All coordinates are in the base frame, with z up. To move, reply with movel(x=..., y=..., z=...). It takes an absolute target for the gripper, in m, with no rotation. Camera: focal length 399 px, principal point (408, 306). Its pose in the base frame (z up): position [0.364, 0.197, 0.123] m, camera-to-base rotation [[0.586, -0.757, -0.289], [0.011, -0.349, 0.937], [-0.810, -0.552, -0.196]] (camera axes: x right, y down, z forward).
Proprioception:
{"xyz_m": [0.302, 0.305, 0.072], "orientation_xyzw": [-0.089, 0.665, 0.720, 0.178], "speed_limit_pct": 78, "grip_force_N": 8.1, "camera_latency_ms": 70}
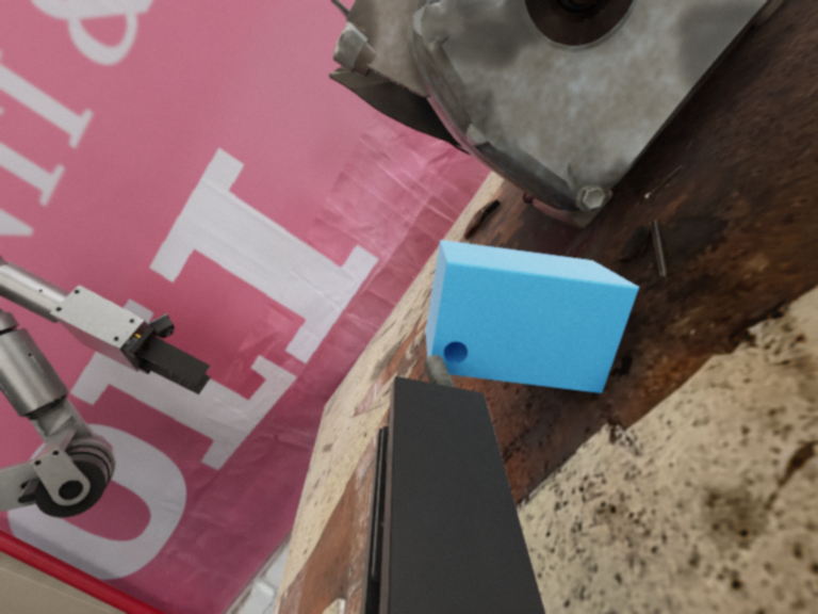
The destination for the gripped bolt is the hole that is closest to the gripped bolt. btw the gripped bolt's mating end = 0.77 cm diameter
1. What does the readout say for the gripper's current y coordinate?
0.305 m
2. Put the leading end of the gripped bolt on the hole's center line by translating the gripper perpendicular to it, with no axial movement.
movel(x=0.309, y=0.305, z=0.066)
